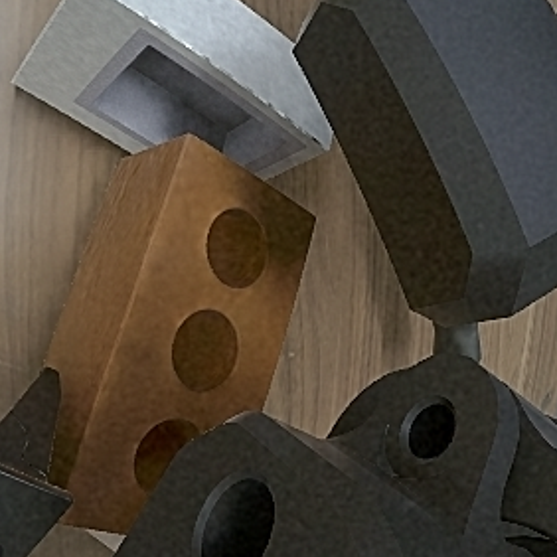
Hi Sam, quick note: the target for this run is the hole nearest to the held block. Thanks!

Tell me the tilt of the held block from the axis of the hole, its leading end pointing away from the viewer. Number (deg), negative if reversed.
-9
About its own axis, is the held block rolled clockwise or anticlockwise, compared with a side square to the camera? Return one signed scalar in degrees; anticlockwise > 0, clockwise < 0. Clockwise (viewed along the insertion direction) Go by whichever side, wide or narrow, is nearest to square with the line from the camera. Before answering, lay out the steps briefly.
Across its leading end, its midline runs from (149, 146) to (274, 221)
Square to the camera, that would run from (137, 161) to (296, 212)
So it's rolled about 33° clockwise
Answer: -33
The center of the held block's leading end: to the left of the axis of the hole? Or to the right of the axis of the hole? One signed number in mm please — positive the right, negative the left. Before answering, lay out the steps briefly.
Leading end at (216, 186), hole at (185, 121)
Gap along the axis ≈ 19.5 mm
Pushed straight in, it lands at (232, 136)
Its miss has a component of 49.5 px to the right
Scale that way ≈ 3.2 px/mm
Offset = 49.5 / 3.2 = 15.5 mm
Answer: 15.5
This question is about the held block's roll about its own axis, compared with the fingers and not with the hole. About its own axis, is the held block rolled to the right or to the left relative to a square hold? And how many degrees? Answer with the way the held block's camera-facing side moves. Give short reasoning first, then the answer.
Across its leading end, its midline runs from (149, 146) to (274, 221)
Square in the fingers, that would run from (142, 149) to (282, 220)
So it's rolled about 10° to the right
Answer: 10 degrees right
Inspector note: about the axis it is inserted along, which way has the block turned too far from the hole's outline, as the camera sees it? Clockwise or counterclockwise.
clockwise
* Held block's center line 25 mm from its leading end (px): (192, 264)
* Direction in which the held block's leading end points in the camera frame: [0.32, -0.92, 0.21]
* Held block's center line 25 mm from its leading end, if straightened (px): (193, 260)
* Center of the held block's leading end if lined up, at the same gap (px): (167, 170)
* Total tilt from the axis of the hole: 9 degrees
